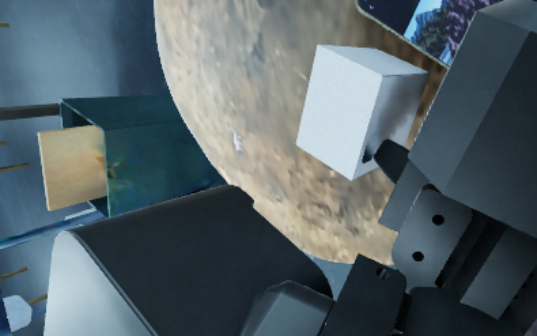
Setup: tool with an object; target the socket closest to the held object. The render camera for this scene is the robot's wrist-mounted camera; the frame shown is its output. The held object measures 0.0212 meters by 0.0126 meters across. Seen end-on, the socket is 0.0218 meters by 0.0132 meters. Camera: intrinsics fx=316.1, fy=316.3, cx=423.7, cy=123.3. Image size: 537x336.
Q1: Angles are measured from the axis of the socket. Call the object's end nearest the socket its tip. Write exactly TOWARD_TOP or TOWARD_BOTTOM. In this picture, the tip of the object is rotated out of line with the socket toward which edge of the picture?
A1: TOWARD_TOP
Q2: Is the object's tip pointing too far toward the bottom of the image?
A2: No
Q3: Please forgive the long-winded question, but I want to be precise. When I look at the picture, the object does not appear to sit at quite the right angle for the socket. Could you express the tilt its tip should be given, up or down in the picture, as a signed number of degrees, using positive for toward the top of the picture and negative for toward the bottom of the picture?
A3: -8°
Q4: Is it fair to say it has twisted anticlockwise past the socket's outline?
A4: No
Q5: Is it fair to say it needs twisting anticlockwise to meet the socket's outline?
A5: Yes
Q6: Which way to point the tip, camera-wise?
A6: Toward the camera.
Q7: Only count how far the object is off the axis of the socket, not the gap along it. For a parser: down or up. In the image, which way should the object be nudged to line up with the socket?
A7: down
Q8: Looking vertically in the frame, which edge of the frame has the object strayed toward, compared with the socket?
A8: The top edge
